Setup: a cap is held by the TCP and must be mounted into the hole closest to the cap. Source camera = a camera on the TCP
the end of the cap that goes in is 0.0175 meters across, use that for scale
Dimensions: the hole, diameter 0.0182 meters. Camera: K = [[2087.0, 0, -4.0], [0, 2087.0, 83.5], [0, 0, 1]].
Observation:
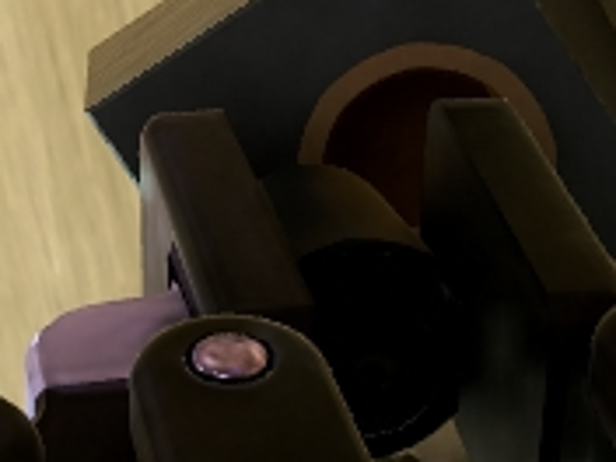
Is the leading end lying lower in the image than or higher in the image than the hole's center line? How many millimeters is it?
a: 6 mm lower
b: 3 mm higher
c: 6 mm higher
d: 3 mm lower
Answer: a

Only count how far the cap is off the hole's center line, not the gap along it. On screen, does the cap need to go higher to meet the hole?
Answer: Yes

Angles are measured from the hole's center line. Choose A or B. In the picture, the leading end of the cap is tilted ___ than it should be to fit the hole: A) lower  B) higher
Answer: B

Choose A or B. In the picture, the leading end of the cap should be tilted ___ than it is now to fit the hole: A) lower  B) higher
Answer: A

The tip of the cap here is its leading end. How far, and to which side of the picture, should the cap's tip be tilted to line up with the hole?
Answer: 6° to the right

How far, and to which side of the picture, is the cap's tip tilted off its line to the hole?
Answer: 6° to the left
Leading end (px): (306, 247)
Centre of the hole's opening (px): (426, 169)
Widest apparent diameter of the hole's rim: 211 px
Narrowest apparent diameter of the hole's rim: 200 px
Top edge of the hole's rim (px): (429, 66)
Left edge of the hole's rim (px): (321, 168)
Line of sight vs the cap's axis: 23°
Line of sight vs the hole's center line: 15°
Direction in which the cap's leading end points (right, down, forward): [-0.04, -0.28, 0.96]

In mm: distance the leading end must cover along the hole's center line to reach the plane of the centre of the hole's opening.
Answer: Unclear from nearly end-on: about 0 to 16 mm. A side view would help.
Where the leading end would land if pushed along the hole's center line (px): (303, 237)
